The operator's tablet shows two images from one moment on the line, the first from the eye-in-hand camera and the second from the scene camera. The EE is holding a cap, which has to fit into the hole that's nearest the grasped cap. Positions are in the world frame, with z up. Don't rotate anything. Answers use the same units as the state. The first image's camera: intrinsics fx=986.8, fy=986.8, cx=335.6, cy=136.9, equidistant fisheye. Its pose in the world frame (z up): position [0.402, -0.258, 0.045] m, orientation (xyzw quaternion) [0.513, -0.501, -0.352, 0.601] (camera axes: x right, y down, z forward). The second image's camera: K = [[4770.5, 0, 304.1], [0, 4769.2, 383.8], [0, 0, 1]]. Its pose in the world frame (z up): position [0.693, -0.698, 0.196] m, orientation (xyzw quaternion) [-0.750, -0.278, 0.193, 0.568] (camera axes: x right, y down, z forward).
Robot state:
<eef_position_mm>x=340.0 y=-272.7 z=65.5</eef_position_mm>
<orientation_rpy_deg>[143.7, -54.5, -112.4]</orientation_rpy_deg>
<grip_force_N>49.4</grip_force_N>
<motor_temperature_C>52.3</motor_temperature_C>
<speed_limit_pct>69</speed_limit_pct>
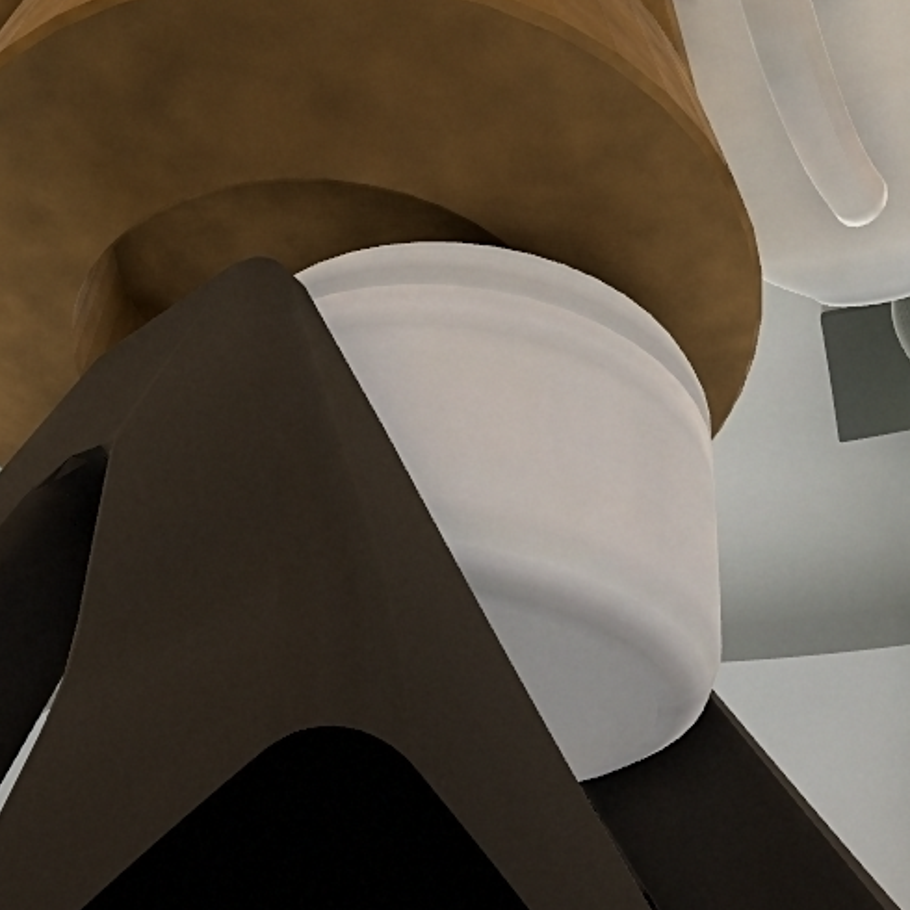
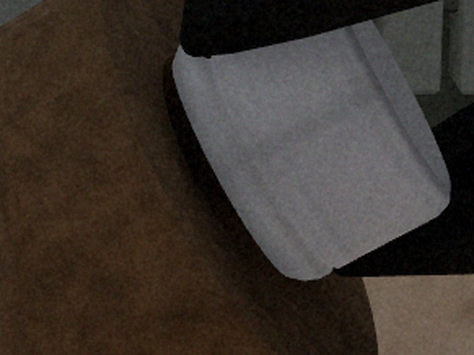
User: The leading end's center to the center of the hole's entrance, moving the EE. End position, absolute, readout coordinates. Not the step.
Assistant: x=335.0 y=-264.7 z=61.9
